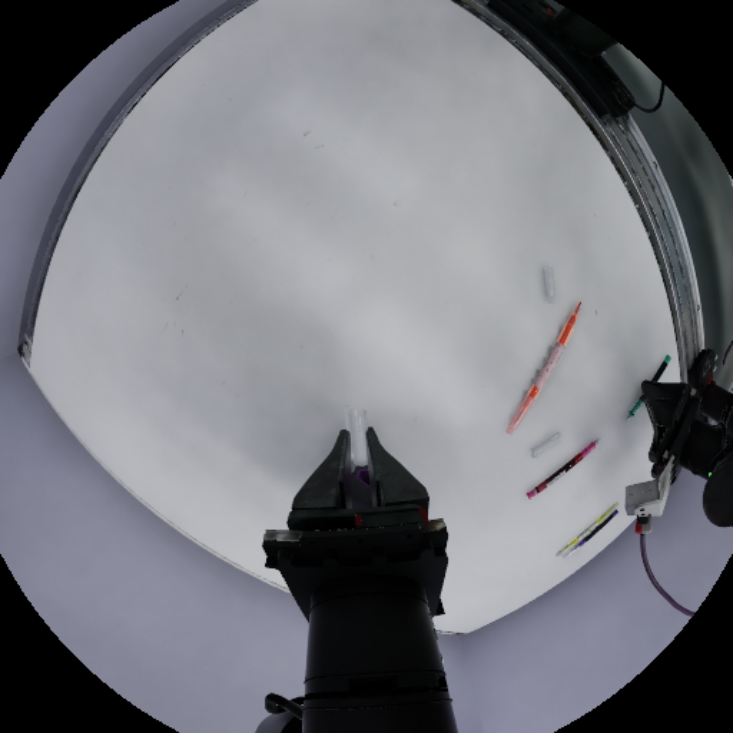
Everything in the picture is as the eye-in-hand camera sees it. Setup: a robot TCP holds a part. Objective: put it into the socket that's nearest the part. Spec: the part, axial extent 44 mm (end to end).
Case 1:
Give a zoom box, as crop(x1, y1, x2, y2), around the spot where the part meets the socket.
crop(280, 360, 430, 510)
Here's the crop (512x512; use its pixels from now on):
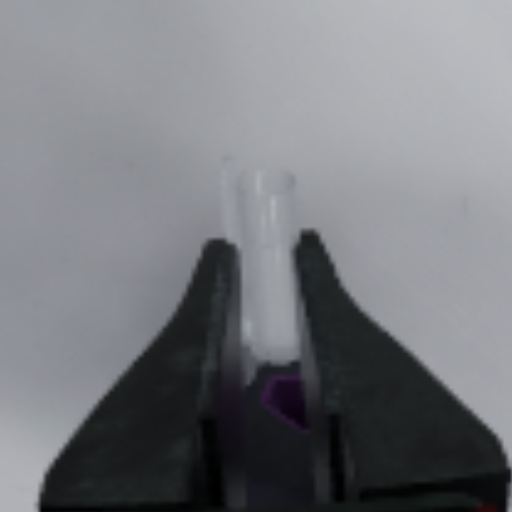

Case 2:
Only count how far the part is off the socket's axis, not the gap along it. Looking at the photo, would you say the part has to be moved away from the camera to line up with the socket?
No

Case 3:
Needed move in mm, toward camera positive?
2.1 mm

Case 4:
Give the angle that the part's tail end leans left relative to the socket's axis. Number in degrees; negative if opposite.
1

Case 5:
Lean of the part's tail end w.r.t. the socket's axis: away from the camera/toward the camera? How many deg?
15° away

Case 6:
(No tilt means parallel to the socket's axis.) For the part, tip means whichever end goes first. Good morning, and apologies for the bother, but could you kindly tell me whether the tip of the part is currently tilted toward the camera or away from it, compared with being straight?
Toward

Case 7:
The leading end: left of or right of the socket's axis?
left

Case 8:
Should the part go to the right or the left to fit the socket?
It should go to the right.

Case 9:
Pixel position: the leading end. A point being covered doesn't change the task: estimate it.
(271, 345)

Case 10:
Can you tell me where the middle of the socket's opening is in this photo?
(309, 401)

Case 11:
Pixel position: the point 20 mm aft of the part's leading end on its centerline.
(264, 266)

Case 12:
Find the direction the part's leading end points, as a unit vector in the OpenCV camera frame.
[0.06, 0.95, 0.31]

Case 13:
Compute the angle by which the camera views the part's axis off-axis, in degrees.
53

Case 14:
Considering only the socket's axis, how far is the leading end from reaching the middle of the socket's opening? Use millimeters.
18.6 mm

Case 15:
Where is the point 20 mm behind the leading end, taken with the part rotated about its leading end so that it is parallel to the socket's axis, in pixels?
(266, 284)

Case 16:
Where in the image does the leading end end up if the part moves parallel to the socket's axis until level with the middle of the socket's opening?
(276, 395)
